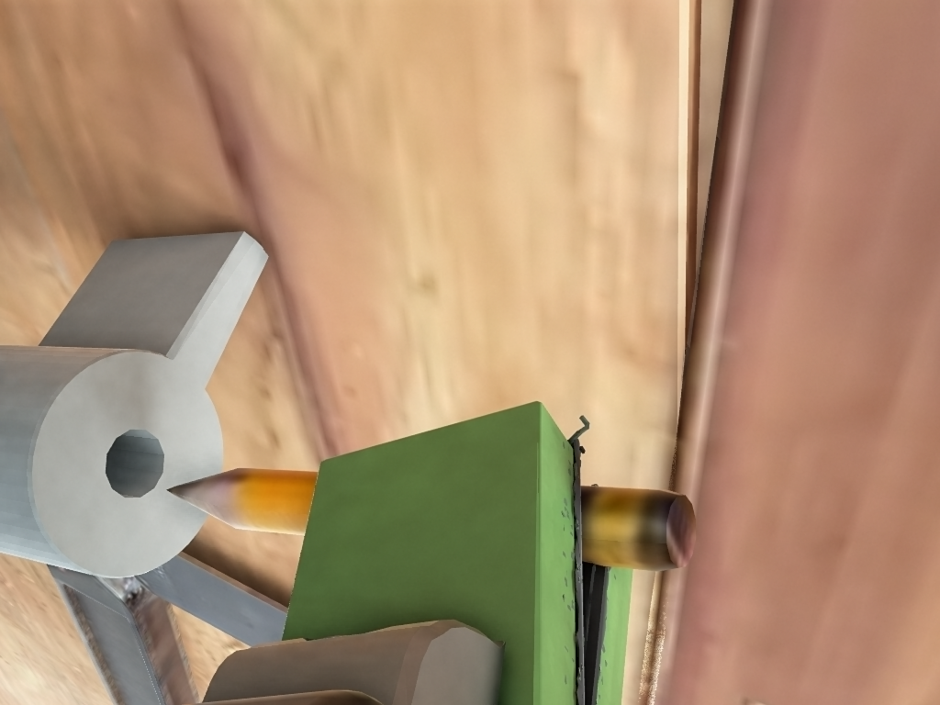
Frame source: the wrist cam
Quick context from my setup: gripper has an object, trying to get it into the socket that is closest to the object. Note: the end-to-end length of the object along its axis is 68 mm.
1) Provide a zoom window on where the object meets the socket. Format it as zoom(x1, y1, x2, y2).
zoom(10, 270, 350, 610)
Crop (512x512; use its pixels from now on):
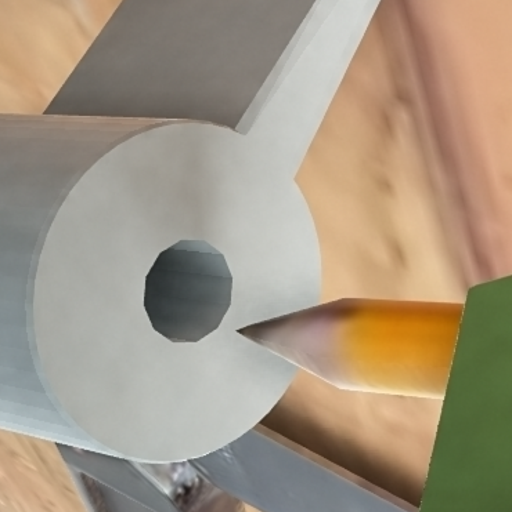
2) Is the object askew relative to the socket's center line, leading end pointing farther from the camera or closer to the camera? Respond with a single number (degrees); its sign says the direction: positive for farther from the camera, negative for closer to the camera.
-2
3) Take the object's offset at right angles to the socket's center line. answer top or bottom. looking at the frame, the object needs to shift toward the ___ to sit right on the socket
top
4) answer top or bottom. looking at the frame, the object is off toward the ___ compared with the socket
bottom
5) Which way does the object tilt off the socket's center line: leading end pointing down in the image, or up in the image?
Down
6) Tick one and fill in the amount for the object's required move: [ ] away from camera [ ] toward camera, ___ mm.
Toward camera, 2.0 mm
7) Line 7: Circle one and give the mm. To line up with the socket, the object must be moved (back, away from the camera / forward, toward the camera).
Forward, toward the camera, 2.0 mm
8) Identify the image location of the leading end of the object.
(235, 330)
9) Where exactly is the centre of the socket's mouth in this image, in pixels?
(189, 291)
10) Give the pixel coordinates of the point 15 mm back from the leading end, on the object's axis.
(365, 340)
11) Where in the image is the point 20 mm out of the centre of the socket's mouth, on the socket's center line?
(352, 313)
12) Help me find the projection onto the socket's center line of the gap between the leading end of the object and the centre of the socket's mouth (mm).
4.3
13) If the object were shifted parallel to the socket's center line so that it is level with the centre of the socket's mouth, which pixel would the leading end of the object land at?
(203, 325)
